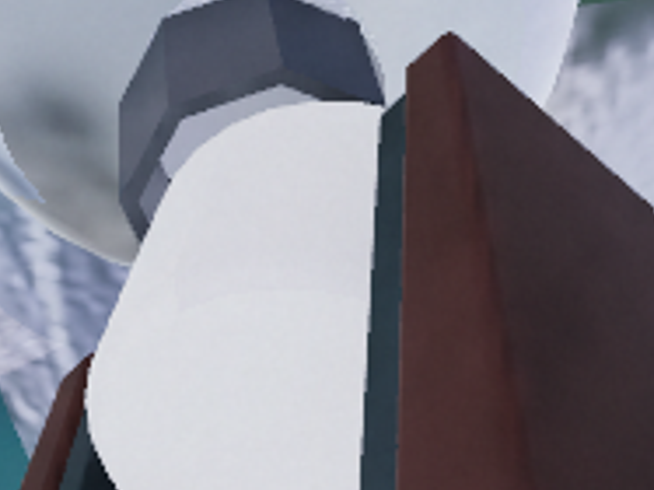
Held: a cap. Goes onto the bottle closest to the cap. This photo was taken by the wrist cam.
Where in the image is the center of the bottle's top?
(272, 198)

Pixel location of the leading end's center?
(338, 261)

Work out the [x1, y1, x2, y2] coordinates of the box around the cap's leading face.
[152, 101, 526, 402]

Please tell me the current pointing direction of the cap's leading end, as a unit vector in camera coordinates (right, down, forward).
[0.04, -0.48, 0.87]

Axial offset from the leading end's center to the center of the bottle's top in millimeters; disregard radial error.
7.0 mm

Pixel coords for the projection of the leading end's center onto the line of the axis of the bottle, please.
(281, 252)

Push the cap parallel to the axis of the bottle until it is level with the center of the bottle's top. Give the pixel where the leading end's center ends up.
(325, 208)

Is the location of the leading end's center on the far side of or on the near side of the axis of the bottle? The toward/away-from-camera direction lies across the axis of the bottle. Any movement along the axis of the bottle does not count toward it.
Far side

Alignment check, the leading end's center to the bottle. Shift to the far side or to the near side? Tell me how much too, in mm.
Near side, 2.0 mm

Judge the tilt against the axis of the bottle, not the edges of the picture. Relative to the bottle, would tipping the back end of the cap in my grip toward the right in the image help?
Yes

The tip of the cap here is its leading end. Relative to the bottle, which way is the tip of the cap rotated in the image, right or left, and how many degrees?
Right, 11.3 degrees

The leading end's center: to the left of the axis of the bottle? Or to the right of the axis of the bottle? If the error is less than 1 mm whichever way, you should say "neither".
Right

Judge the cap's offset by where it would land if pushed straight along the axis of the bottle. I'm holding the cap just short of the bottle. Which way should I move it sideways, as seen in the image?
Left.
